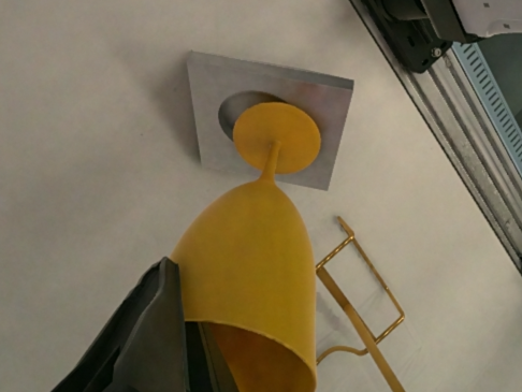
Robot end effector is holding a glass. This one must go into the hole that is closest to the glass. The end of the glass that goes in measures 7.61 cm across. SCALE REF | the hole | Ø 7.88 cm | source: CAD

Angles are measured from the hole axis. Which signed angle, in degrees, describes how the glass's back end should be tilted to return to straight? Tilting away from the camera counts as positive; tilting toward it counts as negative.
+11.3°

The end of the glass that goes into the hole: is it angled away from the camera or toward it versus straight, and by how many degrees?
Away from the camera, 11.3°

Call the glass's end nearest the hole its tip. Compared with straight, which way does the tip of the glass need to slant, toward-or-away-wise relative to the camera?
Toward the camera

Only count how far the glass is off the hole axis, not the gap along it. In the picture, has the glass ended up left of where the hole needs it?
No

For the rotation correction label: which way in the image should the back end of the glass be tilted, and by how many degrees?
Left, 1.6°
